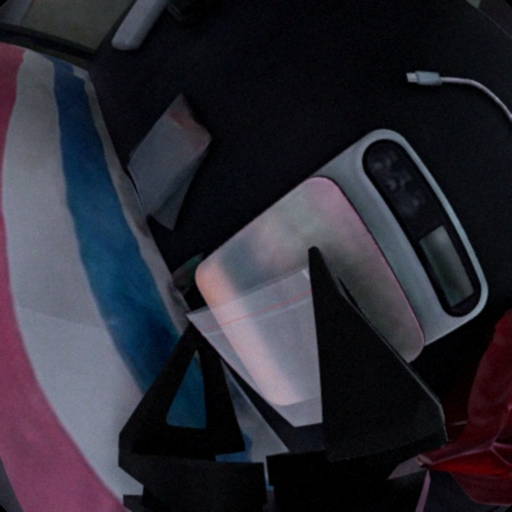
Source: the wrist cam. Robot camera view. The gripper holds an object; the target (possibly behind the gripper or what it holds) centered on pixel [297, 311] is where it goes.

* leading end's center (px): [301, 366]
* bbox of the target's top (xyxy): [188, 164, 431, 409]
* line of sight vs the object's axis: 47 deg
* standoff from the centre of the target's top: 26.8 mm
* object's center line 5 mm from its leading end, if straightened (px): [299, 371]
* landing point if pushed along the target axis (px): [314, 344]
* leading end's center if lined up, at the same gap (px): [281, 328]
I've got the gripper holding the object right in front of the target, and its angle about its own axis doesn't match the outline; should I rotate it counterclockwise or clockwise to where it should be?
Rotate it 2° counterclockwise.
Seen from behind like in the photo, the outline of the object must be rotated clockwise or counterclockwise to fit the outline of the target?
counterclockwise
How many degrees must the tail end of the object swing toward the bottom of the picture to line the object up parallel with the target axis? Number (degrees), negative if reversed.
-13
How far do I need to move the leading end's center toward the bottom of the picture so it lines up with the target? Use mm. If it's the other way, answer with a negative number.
-20.7
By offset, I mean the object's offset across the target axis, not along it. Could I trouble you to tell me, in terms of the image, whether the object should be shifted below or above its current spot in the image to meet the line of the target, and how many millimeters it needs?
Above, 20.7 mm
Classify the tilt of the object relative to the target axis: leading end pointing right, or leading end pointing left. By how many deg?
left, 10 deg
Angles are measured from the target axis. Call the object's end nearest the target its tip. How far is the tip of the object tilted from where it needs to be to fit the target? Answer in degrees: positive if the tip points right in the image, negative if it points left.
-10°
